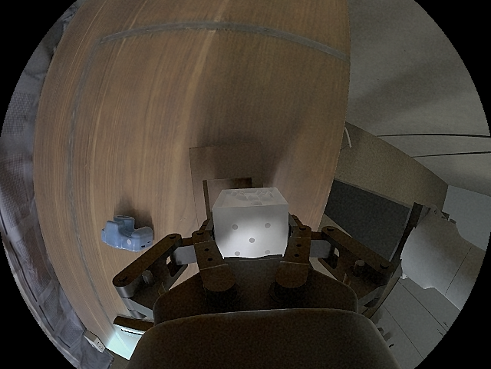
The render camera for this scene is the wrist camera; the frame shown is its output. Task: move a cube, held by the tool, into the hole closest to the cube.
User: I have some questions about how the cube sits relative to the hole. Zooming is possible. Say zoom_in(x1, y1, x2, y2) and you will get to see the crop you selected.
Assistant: zoom_in(180, 120, 330, 270)
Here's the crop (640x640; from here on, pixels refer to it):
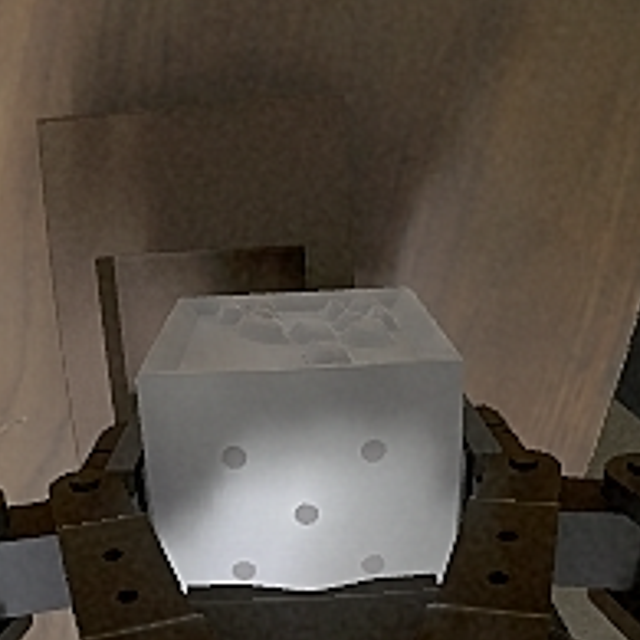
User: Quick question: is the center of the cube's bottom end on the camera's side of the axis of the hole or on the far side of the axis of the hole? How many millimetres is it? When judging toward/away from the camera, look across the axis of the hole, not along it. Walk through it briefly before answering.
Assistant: Leading end at (299, 401), hole at (207, 354)
Gap along the axis ≈ 19.8 mm
Pushed straight in, it lands at (296, 374)
Its miss has a component of 11.8 px away from the camera
Scale that way ≈ 3.65 px/mm
Offset = 11.8 / 3.65 = 3.2 mm
So: far side, 3.2 mm
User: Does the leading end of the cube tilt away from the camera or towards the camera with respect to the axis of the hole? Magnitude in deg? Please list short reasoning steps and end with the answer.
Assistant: Leading end at (299, 401)
50 mm back along its center line: (306, 507)
If it were straight, that would be at (307, 501)
The difference has a component of 6.1 px away from the camera
At about 5.03 px/mm, that's 6.1 / 5.03 = 1.2 mm
Its rear end leans asin(1.2 / 50) = 1° that way, so its leading end points towards the camera
So: towards, 1°
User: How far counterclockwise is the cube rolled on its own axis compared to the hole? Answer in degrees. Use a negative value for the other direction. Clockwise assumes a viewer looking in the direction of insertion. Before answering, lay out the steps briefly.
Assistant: Across its leading end, its midline runs from (187, 405) to (410, 395)
Matched to the hole, that would run from (187, 407) to (410, 393)
So it's rolled about 1° clockwise
So: -1
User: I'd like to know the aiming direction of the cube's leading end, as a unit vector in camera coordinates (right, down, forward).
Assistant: [0.00, -0.21, 0.98]
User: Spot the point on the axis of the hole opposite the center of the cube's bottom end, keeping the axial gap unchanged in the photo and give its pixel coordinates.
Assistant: (200, 378)
